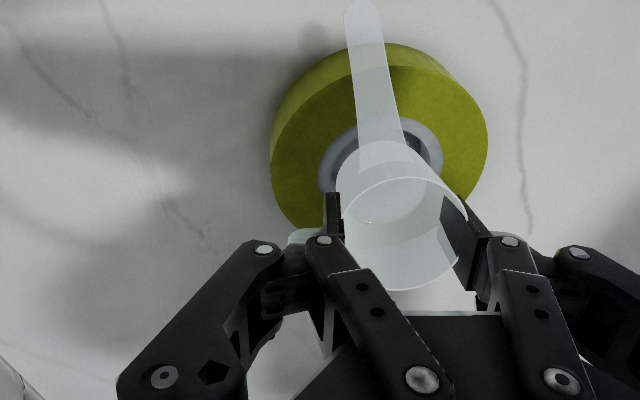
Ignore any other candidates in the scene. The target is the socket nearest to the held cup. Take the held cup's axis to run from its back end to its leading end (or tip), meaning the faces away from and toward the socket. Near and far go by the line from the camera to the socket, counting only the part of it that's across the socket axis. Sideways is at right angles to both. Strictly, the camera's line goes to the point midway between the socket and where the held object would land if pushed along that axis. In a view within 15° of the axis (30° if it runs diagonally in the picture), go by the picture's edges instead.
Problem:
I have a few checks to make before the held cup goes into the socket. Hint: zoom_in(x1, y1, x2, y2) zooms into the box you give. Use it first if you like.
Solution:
zoom_in(260, 70, 510, 320)
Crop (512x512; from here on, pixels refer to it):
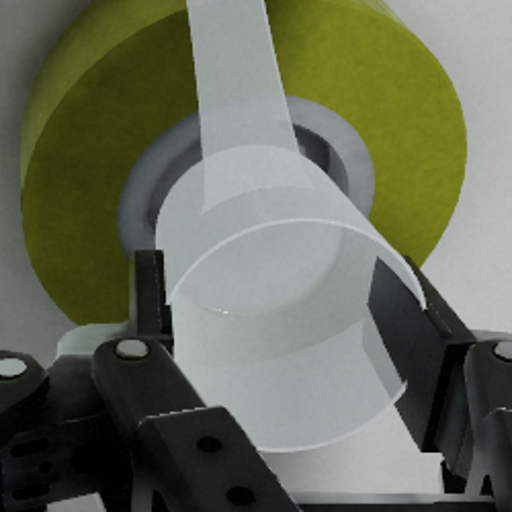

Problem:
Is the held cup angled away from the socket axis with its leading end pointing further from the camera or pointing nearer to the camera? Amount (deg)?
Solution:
15 deg further

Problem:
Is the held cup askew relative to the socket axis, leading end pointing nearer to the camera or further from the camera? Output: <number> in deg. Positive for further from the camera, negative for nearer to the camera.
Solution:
15

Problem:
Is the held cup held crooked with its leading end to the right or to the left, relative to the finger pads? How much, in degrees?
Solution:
0 deg

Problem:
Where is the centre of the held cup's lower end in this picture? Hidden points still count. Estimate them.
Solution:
x=249, y=234

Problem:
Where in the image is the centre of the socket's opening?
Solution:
x=246, y=212

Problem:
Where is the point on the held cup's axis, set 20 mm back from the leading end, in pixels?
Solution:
x=264, y=272

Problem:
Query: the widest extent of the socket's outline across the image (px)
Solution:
211

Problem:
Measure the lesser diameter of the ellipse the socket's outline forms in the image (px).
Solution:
164

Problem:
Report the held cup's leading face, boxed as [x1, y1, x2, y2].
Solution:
[155, 142, 343, 317]

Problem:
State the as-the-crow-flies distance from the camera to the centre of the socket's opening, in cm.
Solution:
19.5 cm

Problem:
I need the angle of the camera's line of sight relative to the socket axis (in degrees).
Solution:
38

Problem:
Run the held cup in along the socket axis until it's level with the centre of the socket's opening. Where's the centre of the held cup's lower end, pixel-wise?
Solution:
x=241, y=214
